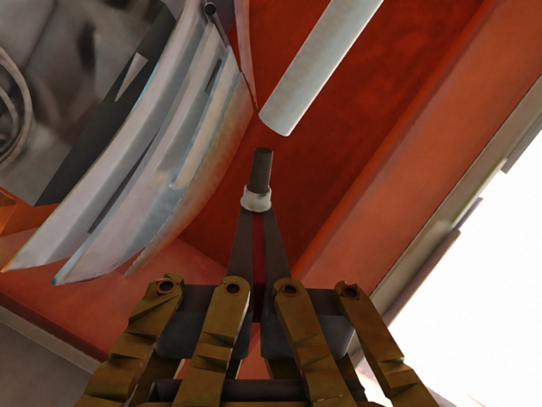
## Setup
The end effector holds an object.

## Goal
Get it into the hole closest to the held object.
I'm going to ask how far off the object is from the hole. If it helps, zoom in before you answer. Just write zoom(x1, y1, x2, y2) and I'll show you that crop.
zoom(210, 100, 330, 220)
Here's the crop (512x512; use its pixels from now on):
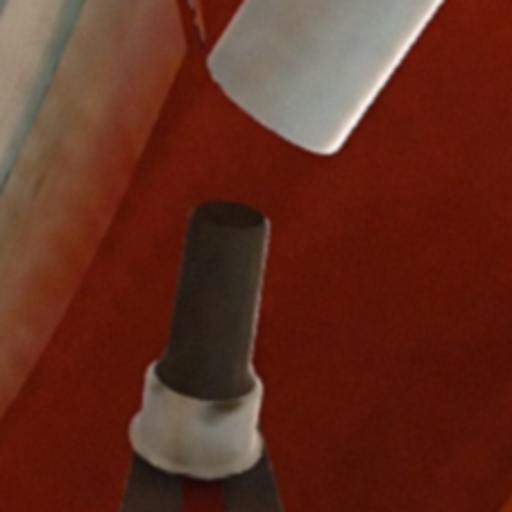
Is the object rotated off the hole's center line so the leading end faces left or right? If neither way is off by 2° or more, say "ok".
Left
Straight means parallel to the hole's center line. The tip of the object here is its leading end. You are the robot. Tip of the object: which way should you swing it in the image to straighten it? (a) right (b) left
a
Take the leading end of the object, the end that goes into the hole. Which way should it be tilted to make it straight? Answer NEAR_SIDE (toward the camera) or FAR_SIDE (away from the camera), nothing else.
FAR_SIDE
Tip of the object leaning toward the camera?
Yes
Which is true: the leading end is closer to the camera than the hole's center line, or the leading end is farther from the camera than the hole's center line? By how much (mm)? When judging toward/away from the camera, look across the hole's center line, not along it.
Farther, 0.7 mm
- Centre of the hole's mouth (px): (272, 105)
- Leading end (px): (230, 214)
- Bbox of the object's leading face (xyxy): [189, 197, 270, 231]
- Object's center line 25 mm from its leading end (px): (198, 423)
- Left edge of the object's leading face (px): (190, 205)
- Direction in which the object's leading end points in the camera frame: [0.15, -0.84, -0.53]
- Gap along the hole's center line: 11.7 mm
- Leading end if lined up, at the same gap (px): (208, 202)
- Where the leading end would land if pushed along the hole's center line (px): (294, 118)
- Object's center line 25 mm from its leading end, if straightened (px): (108, 394)
